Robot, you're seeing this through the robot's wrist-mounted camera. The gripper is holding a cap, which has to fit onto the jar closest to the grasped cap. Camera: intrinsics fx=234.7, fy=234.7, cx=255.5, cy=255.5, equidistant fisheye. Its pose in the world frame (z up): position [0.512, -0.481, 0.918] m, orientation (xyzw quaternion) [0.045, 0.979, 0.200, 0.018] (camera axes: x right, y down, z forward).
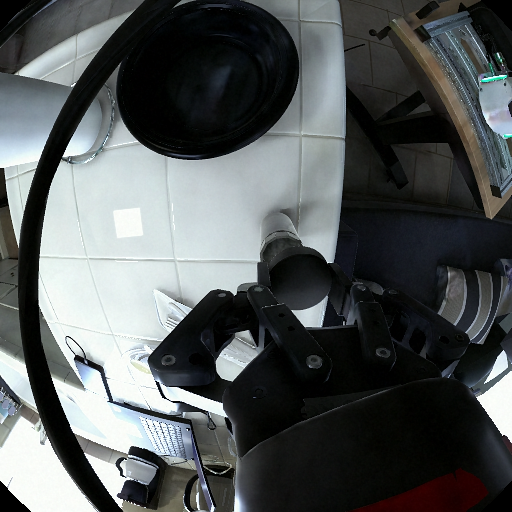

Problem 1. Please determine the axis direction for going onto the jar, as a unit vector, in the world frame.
[0.00, 0.00, -1.00]
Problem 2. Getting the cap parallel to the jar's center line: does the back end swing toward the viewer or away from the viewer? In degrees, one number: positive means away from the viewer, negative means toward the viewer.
-4
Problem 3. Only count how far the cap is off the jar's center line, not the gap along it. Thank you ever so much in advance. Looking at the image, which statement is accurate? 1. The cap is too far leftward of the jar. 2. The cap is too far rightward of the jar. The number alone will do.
2
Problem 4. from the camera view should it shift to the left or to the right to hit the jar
to the left
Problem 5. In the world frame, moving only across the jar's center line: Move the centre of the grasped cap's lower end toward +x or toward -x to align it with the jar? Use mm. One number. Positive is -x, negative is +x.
-7
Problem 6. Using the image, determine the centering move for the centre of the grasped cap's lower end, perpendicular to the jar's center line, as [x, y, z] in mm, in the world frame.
[7.2, 0.5, 0.0]
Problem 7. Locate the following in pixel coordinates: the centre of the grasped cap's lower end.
(297, 274)
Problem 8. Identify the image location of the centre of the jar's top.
(283, 257)
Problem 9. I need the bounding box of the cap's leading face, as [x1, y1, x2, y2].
[265, 245, 328, 300]
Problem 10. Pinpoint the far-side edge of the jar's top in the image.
(288, 277)
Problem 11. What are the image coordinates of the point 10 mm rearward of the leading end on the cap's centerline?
(299, 282)
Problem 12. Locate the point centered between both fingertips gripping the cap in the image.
(296, 274)
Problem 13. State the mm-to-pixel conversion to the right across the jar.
1.2
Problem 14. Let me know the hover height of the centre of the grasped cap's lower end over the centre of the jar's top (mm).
33 mm
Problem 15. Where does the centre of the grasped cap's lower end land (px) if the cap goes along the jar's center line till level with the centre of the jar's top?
(291, 256)
